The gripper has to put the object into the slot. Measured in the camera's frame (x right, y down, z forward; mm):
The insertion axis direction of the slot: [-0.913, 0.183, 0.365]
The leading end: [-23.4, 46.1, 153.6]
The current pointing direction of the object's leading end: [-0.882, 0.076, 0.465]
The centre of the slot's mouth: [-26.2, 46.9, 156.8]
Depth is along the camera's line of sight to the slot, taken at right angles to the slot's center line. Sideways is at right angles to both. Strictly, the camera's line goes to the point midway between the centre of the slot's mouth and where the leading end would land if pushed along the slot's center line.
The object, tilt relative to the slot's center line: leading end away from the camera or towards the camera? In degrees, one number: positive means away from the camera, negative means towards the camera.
5

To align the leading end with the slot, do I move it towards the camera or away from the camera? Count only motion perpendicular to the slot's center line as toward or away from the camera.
away

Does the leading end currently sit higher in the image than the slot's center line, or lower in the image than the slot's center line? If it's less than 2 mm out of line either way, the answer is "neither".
neither

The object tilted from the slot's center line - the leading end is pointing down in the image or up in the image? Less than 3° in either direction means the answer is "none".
up
